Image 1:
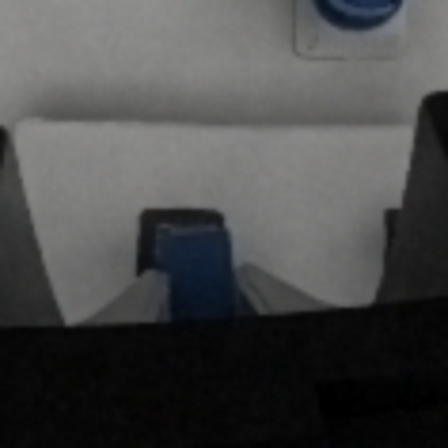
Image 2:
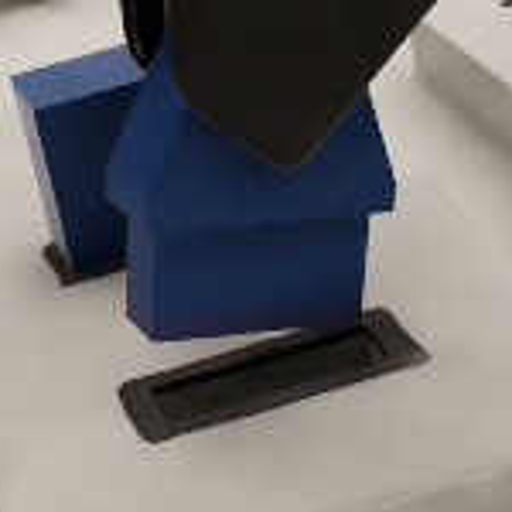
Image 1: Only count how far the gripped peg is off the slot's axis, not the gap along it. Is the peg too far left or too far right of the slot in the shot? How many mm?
Right, 2.9 mm

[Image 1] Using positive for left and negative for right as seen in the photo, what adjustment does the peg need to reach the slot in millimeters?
+2.9 mm

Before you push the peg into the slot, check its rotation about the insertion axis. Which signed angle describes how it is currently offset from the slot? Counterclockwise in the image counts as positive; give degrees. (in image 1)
+8°

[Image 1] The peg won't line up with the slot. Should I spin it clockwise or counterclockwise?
Spin it 8° clockwise.

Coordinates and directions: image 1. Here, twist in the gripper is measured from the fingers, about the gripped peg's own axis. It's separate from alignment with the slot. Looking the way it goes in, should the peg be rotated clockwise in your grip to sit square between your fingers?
Yes

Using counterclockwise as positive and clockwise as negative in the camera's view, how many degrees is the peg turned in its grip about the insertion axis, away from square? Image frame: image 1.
+3°

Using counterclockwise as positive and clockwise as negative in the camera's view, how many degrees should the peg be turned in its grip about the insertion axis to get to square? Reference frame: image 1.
-3°

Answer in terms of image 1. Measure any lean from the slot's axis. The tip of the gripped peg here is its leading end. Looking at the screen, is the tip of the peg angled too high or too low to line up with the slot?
Too high
